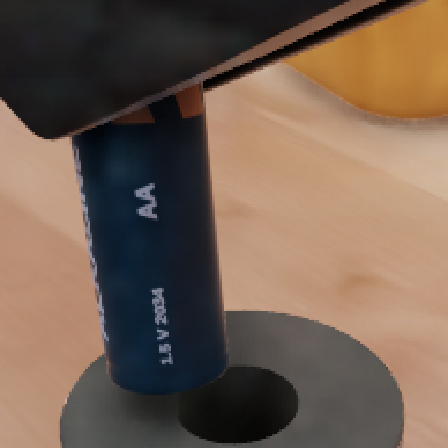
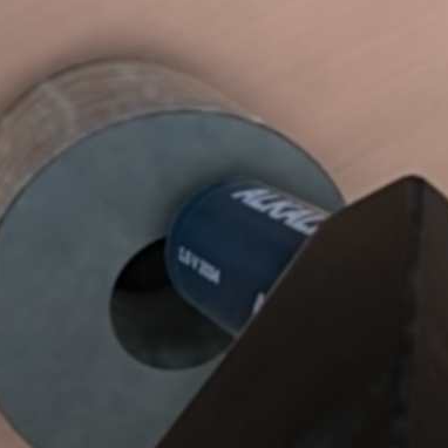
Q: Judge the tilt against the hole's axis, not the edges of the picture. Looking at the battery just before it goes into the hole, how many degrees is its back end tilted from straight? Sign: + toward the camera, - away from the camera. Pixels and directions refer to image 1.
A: -12°

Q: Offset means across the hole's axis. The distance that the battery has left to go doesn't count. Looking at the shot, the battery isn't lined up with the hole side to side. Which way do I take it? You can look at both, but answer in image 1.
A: Right

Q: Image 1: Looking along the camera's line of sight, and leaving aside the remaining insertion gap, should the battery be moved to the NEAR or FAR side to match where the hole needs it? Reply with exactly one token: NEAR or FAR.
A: NEAR

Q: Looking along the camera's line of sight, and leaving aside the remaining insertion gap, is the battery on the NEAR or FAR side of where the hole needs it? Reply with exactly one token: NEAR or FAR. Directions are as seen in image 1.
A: FAR

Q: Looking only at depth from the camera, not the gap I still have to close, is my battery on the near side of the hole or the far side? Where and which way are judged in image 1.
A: It's on the far side.
